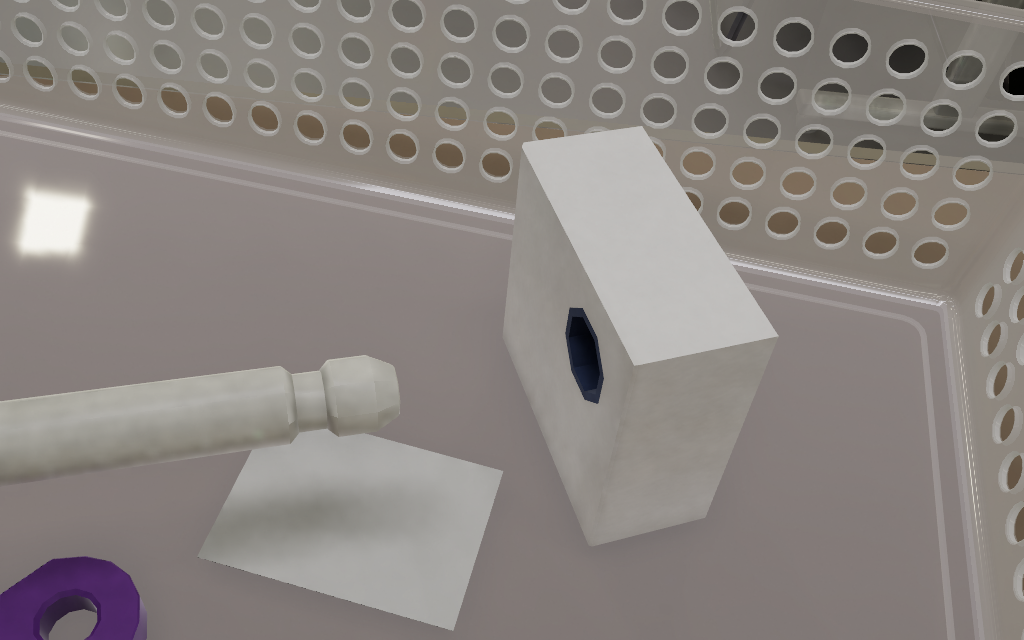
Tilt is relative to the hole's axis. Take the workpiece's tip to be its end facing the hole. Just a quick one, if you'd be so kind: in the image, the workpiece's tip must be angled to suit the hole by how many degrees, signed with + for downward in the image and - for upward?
-4°
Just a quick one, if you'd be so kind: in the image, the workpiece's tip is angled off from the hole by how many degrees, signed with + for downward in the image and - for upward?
+4°
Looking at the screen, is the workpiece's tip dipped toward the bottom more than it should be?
Yes
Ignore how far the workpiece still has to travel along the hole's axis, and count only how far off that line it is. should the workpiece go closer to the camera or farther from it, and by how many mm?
farther from the camera, 5.6 mm
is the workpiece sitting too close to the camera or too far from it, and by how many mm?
too close to the camera, 5.6 mm
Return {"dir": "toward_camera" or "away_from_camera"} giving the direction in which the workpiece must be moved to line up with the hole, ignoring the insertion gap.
{"dir": "away_from_camera"}
